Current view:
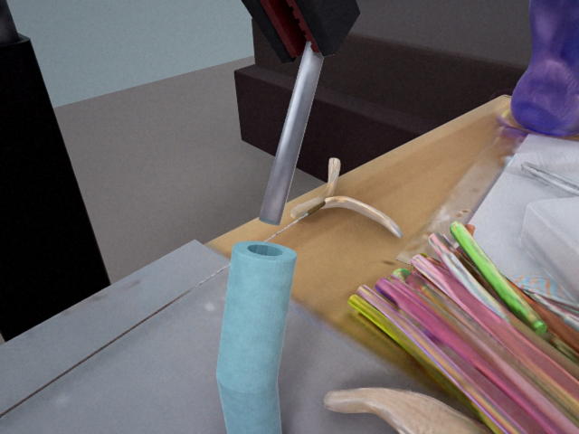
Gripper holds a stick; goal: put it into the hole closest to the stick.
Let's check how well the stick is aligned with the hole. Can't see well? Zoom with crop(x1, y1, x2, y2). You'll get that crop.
crop(200, 120, 350, 270)
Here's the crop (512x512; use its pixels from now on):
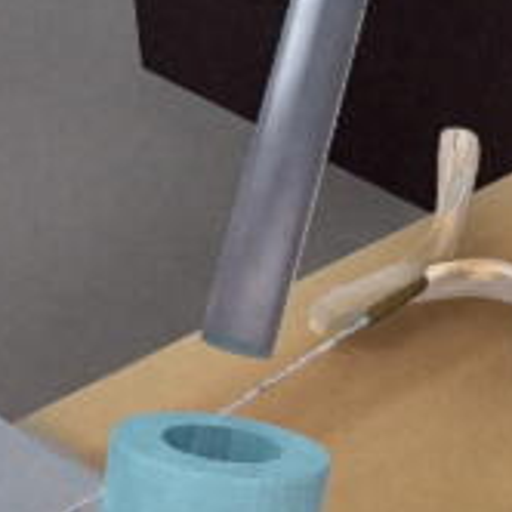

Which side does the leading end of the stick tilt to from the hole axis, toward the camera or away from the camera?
toward

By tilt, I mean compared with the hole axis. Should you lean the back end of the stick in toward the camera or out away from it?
toward

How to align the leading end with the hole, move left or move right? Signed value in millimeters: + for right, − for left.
-0.1

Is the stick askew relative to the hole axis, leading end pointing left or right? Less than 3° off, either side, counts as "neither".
left

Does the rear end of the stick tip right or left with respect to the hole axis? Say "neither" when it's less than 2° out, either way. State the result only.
right
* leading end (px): (236, 348)
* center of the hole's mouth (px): (222, 443)
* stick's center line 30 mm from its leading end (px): (317, 44)
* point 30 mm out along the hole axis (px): (269, 117)
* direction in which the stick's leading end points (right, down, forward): [-0.24, 0.95, -0.20]
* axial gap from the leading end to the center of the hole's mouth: 9.1 mm
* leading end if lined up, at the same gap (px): (236, 347)
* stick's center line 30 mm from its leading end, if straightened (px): (285, 13)
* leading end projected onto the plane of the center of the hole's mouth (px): (222, 444)
